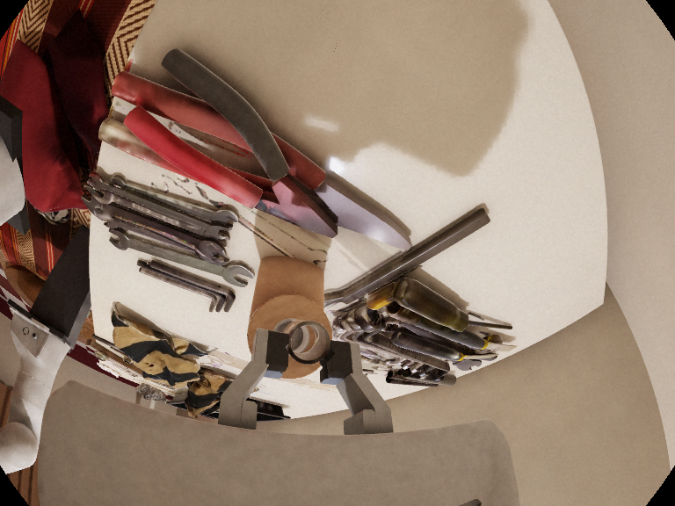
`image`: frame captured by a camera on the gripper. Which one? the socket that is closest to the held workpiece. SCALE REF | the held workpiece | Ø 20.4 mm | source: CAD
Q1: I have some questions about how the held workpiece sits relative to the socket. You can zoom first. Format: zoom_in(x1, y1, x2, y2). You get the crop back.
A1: zoom_in(260, 280, 360, 380)
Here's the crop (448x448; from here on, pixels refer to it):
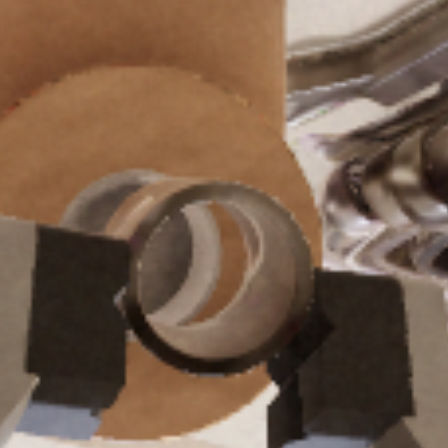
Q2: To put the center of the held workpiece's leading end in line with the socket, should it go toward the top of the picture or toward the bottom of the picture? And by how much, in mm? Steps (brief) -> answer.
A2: Leading end at (181, 259), socket at (138, 255)
Gap along the axis ≈ 34.5 mm
Pushed straight in, it lands at (135, 242)
Its miss has a component of 13.2 px toward the top of the picture
Scale that way ≈ 6.63 px/mm
Offset = 13.2 / 6.63 = 2.0 mm
=> down, 2.0 mm
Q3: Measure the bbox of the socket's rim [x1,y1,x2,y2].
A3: [59, 177, 214, 334]
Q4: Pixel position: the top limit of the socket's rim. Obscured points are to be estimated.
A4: (138, 175)
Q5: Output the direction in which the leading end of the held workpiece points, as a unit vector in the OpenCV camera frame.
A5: [-0.27, 0.22, 0.94]
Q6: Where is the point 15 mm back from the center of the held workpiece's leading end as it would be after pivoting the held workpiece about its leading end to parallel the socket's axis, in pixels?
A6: (208, 269)
